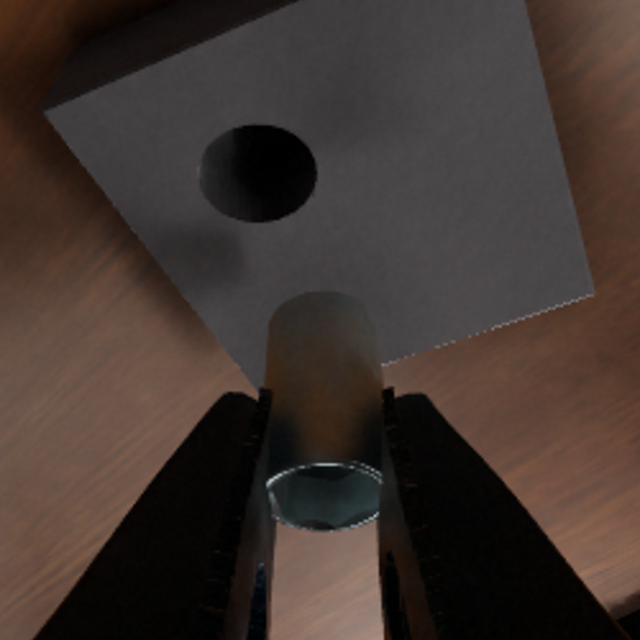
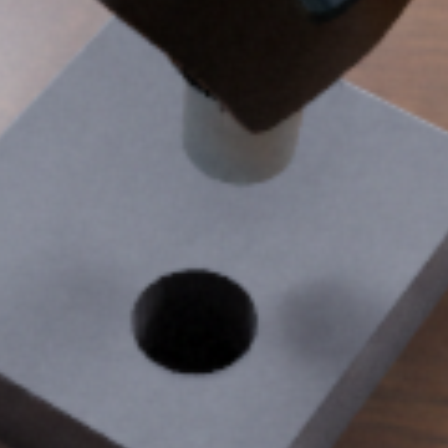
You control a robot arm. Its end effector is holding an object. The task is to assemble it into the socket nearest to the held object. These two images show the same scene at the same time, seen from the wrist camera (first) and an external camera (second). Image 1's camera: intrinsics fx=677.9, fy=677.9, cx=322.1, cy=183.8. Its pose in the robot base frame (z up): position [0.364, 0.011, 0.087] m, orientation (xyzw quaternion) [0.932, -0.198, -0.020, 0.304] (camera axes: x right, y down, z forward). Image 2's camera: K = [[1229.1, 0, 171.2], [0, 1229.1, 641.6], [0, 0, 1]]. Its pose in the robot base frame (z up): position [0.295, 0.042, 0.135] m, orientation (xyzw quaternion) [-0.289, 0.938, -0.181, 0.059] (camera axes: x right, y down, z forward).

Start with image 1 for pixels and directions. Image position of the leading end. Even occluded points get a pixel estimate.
(323, 326)

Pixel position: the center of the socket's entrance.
(258, 176)

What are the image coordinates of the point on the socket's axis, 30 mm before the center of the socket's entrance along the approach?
(260, 367)

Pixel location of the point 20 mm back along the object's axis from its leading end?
(326, 494)

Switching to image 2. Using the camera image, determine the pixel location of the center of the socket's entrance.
(194, 321)

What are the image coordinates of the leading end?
(238, 141)

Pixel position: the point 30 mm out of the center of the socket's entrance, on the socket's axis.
(197, 123)

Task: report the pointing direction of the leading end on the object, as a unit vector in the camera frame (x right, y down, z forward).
[-0.05, 0.33, 0.94]

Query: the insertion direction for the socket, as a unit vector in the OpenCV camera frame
[0.01, 0.37, 0.93]

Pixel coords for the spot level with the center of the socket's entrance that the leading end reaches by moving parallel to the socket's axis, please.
(232, 243)

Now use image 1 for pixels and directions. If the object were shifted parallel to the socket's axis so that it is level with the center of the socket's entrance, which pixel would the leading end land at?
(312, 235)

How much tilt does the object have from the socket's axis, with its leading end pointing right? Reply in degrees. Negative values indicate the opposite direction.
4

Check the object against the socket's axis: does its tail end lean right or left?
Left

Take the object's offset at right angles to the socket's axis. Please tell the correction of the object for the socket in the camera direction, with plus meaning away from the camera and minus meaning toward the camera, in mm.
-10 mm

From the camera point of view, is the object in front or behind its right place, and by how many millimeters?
Behind, 10 mm

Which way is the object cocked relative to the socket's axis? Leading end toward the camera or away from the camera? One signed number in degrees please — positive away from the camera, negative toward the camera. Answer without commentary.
-1

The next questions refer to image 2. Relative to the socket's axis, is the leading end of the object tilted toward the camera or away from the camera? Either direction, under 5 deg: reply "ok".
ok

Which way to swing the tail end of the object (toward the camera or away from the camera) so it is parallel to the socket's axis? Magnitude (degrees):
Away, 3 deg
